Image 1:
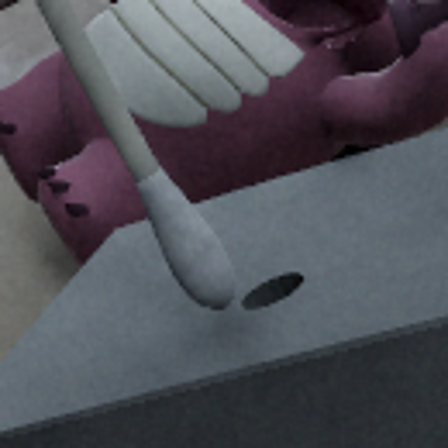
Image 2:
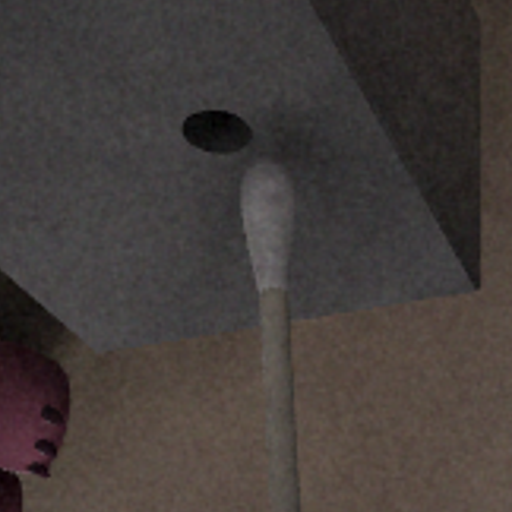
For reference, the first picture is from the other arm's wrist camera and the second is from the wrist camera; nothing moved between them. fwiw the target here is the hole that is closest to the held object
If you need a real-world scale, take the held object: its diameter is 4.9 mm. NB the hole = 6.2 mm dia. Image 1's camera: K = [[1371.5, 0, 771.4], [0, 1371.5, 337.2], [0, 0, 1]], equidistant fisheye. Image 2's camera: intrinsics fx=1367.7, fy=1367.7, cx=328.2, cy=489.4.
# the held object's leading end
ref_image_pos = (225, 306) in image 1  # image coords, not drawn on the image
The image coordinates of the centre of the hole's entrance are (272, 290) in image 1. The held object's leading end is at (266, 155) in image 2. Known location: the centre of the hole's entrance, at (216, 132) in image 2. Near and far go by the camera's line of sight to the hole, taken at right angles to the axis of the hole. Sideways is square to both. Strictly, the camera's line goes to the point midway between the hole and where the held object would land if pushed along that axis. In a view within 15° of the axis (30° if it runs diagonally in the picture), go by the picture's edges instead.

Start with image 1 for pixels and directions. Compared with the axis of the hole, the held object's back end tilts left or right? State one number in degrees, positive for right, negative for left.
-5

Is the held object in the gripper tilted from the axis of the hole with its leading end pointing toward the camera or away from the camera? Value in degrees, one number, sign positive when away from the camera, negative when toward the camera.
3

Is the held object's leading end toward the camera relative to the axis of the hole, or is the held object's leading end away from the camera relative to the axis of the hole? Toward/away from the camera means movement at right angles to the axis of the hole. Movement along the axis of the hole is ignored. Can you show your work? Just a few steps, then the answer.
Image 1: leading end at (225, 306), hole at (272, 290)
Image 2: leading end at (266, 155), hole at (216, 132)
Let g be the gap along the axis, d the offset away from image 1's camera, and s the offset to the right in image 1
s ≈ -4.4 mm
In image 1 it looks 0.6 mm out along the axis: 0.94 g + 0.33 d + 0.01 s = 0.6
In image 2 it looks 4.6 mm across the axis (right is positive): -0.52 d - 0.85 s = 4.6
Solving: g = 1.3 mm, d = -1.7 mm
So: Toward
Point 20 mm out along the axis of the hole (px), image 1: (183, 87)
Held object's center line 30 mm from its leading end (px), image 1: (55, 9)
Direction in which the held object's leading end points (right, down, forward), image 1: [0.31, 0.78, 0.55]
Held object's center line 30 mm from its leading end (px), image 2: (283, 467)
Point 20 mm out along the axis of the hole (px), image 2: (199, 331)
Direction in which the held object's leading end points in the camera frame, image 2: [-0.06, -0.93, 0.35]
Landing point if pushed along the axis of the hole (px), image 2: (267, 144)
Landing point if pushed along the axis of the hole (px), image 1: (230, 318)

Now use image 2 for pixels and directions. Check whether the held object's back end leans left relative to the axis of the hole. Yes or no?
No

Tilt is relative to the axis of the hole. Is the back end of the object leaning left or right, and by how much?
Right, 6°
